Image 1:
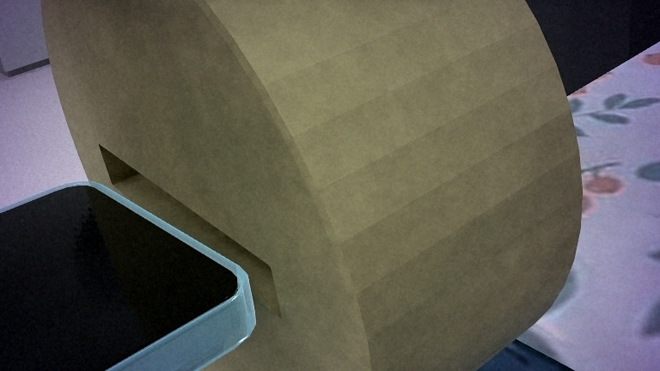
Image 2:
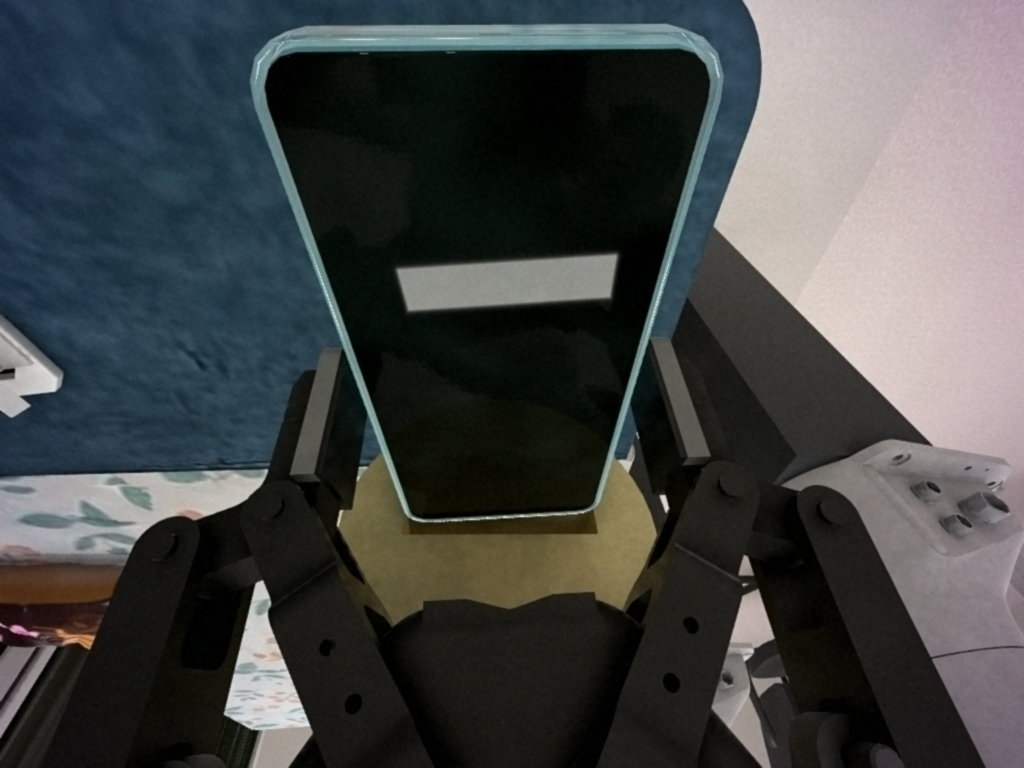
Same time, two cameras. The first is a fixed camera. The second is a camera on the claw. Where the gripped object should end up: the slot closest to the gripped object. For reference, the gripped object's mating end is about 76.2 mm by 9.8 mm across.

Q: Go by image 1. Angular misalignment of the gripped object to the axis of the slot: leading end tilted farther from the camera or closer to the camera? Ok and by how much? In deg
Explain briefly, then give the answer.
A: If it were straight, the gripped object would be seen about 74° from end-on
It's seen about 69° from end-on
Its rear end leans 74 - 69 = 5° closer to the camera, so its leading end points farther from the camera
Answer: farther, 5 degrees
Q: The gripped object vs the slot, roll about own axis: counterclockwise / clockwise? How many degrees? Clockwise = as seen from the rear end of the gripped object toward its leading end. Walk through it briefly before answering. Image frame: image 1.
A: Across its leading end, its midline runs from [161, 218] to [171, 255]
Matched to the slot, that would run from [162, 218] to [171, 255]
So it's rolled about 1° counterclockwise
Answer: counterclockwise, 1 degree
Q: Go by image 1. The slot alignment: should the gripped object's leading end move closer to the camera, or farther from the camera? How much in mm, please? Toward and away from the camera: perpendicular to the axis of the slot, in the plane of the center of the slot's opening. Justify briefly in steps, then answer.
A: Image 1: leading end at [166, 237], slot at [175, 217]
Image 2: leading end at [502, 507], slot at [501, 520]
Let g be the gap along the axis, d the offset away from image 1's camera, and s the offset downward in image 1
s ≈ 3.1 mm
In image 1 it looks 3.6 mm out along the axis: 0.96 g + 0.29 d = 3.6
In image 2 it looks 0.2 mm across the axis (right is positive): 0.78 d - 0.62 s = 0.2
Solving: g = 2.9 mm, d = 2.7 mm
Answer: closer, 2.7 mm
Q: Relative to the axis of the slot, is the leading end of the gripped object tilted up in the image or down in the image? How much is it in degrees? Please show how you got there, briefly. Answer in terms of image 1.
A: Leading end at [166, 237]
30 mm back along its center line: [35, 300]
If it were straight, that would be at [34, 303]
The difference has a component of 2.1 px up in the image
At about 5.02 px/mm, that's 2.1 / 5.02 = 0.4 mm
Its rear end leans asin(0.4 / 30) = 1° that way, so its leading end points down in the image
Answer: down, 1 degree
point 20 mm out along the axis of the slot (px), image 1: [90, 258]
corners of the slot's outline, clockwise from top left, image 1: [98, 143], [270, 266], [282, 319], [112, 184]
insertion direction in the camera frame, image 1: [0.77, -0.41, 0.49]
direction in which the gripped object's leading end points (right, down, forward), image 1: [0.73, -0.38, 0.57]
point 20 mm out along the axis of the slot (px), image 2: [503, 492]
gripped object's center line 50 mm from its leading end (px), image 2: [501, 433]
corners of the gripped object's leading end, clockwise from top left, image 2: [421, 501], [582, 492], [586, 513], [419, 523]
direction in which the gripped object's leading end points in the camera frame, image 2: [0.00, 0.69, 0.72]
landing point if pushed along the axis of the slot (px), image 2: [502, 511]
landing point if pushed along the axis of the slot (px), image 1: [178, 231]
